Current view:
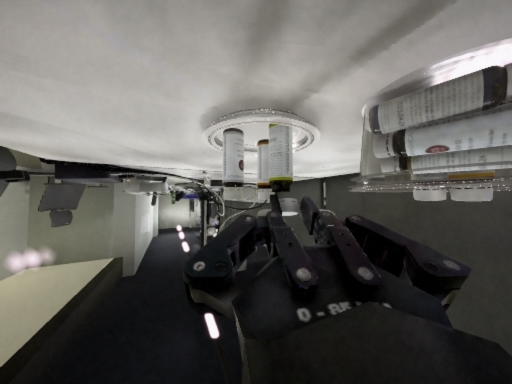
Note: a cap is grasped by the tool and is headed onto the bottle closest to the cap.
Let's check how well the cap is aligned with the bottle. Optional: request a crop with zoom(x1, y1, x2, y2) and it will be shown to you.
zoom(230, 130, 330, 230)
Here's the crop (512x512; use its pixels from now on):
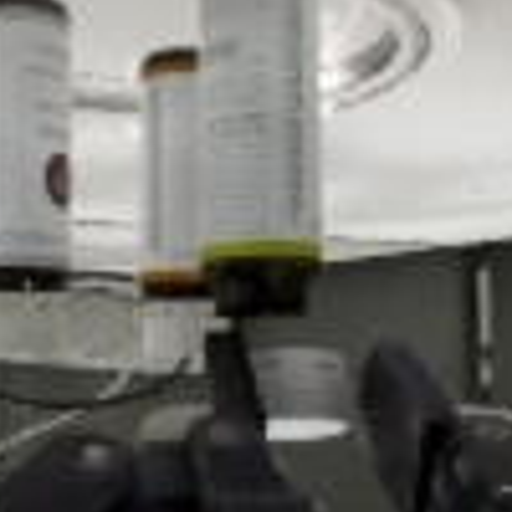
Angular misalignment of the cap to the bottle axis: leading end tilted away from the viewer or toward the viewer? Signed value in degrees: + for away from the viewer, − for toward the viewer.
16
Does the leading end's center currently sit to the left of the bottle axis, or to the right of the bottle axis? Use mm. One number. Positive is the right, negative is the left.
6.0
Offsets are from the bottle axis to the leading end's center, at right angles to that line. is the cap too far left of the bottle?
no
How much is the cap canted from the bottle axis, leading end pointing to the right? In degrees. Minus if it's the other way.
-2
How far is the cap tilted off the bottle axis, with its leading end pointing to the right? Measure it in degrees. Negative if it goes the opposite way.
-2
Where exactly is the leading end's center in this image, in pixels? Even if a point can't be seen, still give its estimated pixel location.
[291, 362]
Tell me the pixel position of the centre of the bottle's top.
[259, 316]
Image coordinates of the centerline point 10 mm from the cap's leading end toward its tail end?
[293, 411]
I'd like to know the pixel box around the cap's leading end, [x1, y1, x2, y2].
[238, 347, 344, 374]
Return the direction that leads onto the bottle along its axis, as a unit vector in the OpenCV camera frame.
[0.00, -1.00, 0.03]
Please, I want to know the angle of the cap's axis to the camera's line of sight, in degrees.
75
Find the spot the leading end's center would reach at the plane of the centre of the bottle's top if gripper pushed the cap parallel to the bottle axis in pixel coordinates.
[290, 317]
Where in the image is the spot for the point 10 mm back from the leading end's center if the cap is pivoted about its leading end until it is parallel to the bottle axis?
[291, 412]
